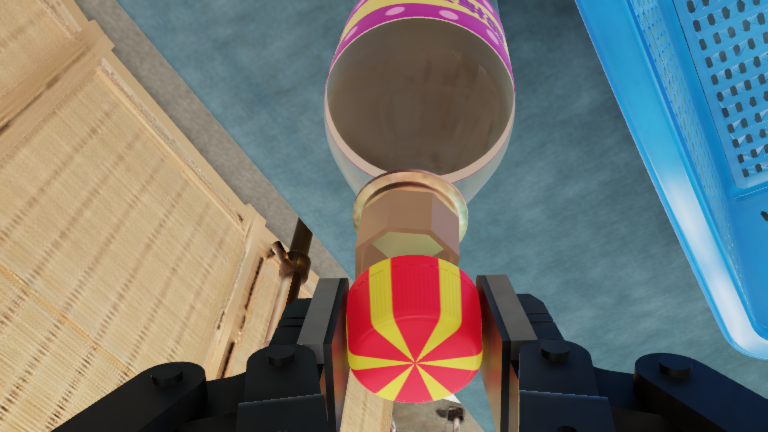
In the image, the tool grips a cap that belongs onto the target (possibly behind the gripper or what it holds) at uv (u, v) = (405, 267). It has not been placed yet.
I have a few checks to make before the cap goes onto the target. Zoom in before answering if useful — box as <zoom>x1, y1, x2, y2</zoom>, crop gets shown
<zoom>270, 180, 490, 400</zoom>
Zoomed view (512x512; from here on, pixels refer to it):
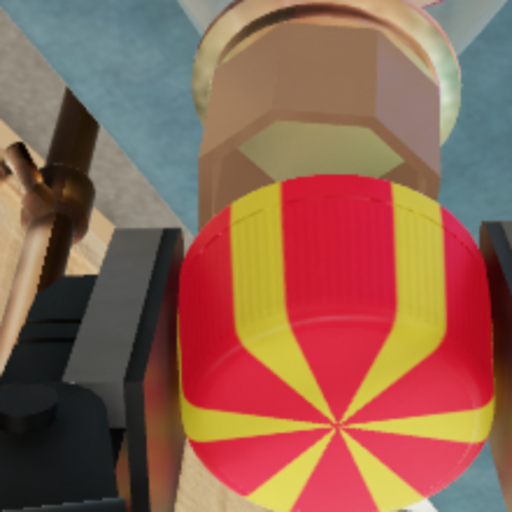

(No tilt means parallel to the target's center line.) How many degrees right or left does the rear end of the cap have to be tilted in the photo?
4° left.

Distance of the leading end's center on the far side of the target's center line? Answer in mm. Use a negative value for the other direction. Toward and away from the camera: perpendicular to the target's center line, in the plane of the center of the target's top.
7.3

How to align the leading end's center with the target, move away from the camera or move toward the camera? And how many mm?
Toward, 7.3 mm

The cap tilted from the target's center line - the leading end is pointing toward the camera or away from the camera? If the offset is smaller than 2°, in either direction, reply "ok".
Away
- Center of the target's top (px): (315, 204)
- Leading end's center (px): (332, 292)
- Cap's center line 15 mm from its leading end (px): (337, 401)
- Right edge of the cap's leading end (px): (486, 296)
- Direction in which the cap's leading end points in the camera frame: [0.01, -0.58, 0.81]
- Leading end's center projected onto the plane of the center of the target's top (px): (334, 257)
